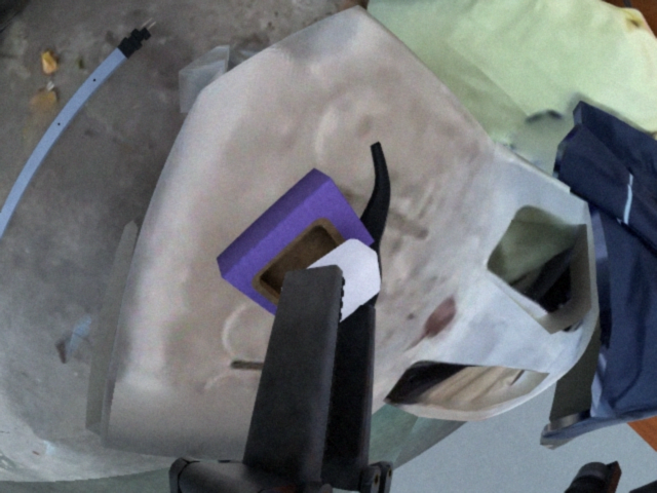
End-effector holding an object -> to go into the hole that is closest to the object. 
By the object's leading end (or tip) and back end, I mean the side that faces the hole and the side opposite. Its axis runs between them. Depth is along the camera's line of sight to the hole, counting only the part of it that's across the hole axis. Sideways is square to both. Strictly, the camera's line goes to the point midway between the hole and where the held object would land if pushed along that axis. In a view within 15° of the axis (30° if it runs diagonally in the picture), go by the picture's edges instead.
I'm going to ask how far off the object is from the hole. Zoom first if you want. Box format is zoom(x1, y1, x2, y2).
zoom(210, 170, 410, 370)
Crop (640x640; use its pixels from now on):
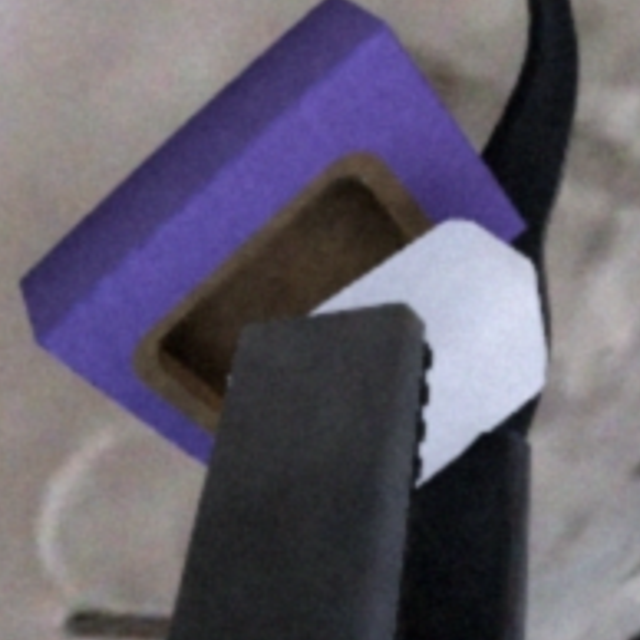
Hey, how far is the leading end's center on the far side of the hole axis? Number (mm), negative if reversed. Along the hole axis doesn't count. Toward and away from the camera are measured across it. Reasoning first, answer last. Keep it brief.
Leading end at [363, 347], hole at [299, 310]
Gap along the axis ≈ 18.6 mm
Pushed straight in, it lands at [309, 279]
Its miss has a component of 17.9 px toward the camera
Scale that way ≈ 5.26 px/mm
Offset = 17.9 / 5.26 = 3.4 mm
Answer: -3.4
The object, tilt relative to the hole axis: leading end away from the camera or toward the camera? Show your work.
Leading end at [363, 347]
10 mm back along its center line: [408, 389]
If it were straight, that would be at [398, 390]
The difference has a component of 6.4 px away from the camera
At about 5.44 px/mm, that's 6.4 / 5.44 = 1.2 mm
Its back end leans asin(1.2 / 10) = 7° that way, so its leading end points toward the camera
Answer: Toward
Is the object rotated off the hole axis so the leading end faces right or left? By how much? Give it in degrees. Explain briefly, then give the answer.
Leading end at [363, 347]
10 mm back along its center line: [408, 389]
If it were straight, that would be at [398, 390]
The difference has a component of 9.4 px right
At about 7.96 px/mm, that's 9.4 / 7.96 = 1.2 mm
Its back end leans asin(1.2 / 10) = 7° that way, so its leading end points left
Answer: 7° left
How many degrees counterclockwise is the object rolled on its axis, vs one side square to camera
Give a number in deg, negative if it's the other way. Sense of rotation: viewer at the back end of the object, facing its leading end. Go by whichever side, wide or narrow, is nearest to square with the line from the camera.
-18
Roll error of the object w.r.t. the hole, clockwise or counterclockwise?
Clockwise
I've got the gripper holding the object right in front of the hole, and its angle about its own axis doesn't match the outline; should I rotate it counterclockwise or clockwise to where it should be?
Rotate it 17° counterclockwise.
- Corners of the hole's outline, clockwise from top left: [142, 354], [353, 161], [442, 269], [252, 440]
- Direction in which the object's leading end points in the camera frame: [-0.58, -0.45, 0.68]
